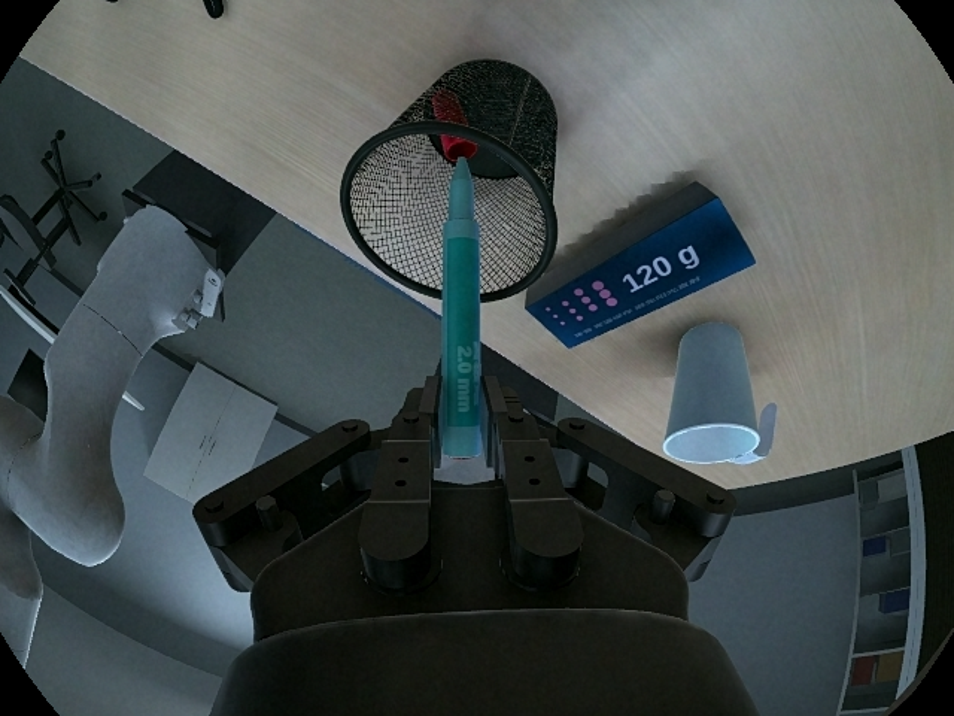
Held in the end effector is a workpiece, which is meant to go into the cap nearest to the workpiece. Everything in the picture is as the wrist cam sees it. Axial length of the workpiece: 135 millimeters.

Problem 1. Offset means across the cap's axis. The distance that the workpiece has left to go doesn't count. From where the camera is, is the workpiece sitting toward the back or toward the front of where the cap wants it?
front

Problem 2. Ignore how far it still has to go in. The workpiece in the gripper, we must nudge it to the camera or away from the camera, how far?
Away from the camera, 9.0 mm.

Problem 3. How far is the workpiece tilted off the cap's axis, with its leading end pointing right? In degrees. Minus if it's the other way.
15

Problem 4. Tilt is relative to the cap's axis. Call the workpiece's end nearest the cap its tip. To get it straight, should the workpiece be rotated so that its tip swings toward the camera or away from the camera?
Away from the camera

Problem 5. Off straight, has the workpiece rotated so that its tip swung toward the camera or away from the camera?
Toward the camera
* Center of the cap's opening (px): (461, 151)
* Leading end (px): (461, 157)
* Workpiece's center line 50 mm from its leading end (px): (461, 256)
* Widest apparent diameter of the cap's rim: 28 px
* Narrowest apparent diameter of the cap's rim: 16 px
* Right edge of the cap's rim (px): (474, 147)
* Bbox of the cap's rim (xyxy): [447, 142, 474, 159]
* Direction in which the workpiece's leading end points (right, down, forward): [-0.01, -1.00, 0.03]
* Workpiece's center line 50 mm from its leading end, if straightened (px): (489, 248)
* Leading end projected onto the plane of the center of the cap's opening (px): (456, 141)
